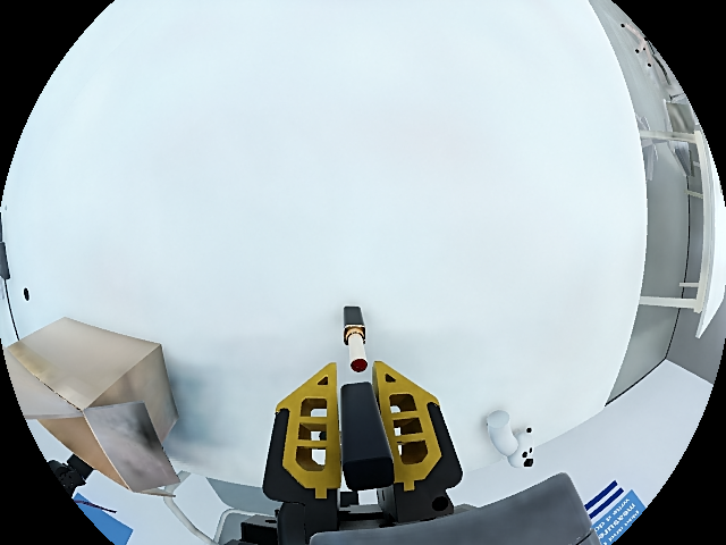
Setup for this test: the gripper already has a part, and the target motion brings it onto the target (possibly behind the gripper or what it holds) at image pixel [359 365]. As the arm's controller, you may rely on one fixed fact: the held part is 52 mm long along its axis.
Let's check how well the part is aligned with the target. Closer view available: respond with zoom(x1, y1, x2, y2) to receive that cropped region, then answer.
zoom(290, 320, 430, 460)
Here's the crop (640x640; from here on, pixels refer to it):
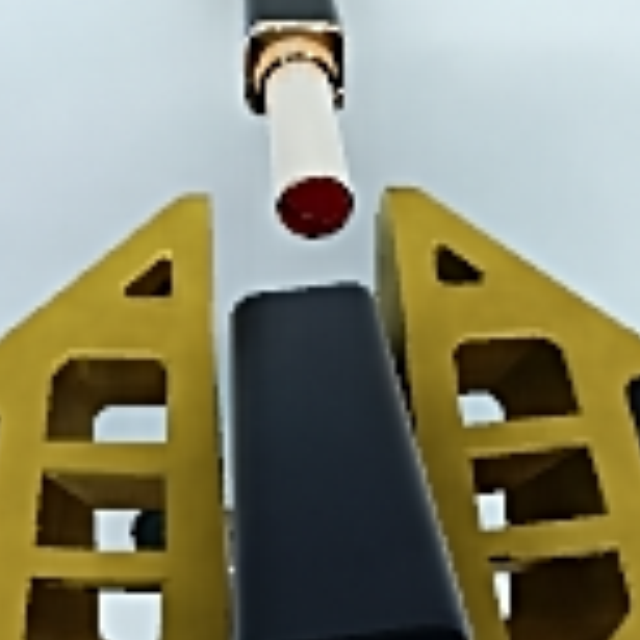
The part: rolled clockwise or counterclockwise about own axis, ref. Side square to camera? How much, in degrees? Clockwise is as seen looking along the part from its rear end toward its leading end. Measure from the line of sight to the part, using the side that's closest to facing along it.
0°
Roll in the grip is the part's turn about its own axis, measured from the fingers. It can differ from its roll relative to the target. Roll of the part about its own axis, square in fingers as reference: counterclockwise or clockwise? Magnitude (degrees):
counterclockwise, 6°
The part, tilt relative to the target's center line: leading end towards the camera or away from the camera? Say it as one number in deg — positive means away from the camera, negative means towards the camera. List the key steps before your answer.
If it were straight, the part would be seen about 38° from end-on
It's seen about 29° from end-on
Its rear end leans 38 - 29 = 9° towards the camera, so its leading end points away from the camera
So: 9
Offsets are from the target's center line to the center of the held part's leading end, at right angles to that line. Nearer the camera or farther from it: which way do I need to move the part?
Nearer the camera.
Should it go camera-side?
Yes.
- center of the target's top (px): (314, 207)
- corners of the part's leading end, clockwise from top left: (225, 296), (373, 277), (387, 400), (245, 418)
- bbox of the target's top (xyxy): [275, 173, 354, 240]
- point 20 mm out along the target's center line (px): (329, 305)
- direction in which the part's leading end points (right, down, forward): [-0.08, -0.01, 1.00]
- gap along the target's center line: 23.4 mm
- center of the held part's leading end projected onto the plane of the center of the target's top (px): (294, 231)
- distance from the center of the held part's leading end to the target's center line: 4.1 mm
